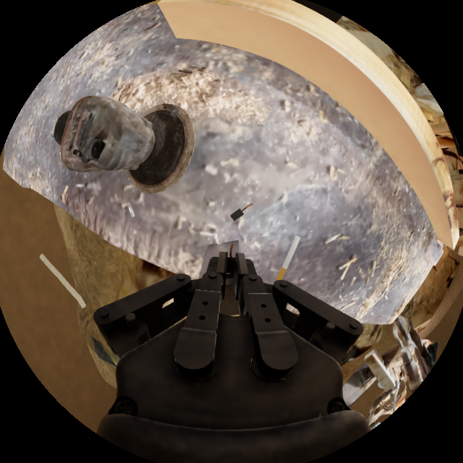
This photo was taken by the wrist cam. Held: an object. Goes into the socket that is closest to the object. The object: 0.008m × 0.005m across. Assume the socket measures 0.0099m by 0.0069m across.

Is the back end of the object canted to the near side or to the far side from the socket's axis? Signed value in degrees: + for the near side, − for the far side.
5

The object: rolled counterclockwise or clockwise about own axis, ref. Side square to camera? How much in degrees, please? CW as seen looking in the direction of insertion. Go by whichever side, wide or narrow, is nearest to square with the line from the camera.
Hard to tell from this view: probably between 24° clockwise and 19° counterclockwise. I'd look again from closer, or from another side.

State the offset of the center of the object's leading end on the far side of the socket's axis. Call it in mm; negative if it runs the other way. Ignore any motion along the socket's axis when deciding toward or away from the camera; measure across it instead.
3.0

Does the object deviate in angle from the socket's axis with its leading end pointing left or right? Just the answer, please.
left

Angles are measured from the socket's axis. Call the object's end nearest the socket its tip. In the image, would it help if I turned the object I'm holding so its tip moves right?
Yes

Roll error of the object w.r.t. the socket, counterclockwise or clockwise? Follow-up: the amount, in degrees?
Hard to tell from this view: probably between 29° clockwise and 15° counterclockwise. A closer look or another angle would help.

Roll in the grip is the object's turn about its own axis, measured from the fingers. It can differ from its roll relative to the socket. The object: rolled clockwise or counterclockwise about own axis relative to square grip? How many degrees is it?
Hard to tell from this view: somewhere between 26° clockwise and 18° counterclockwise. A closer look or another angle would help.
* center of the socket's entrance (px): (230, 276)
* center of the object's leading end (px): (230, 271)
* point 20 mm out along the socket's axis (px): (226, 257)
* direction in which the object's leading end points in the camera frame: [-0.08, 0.90, 0.43]
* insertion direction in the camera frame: [0.19, 0.91, 0.38]
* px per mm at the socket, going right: 1.1
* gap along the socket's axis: 2.9 mm
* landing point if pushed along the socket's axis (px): (230, 274)
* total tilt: 16°
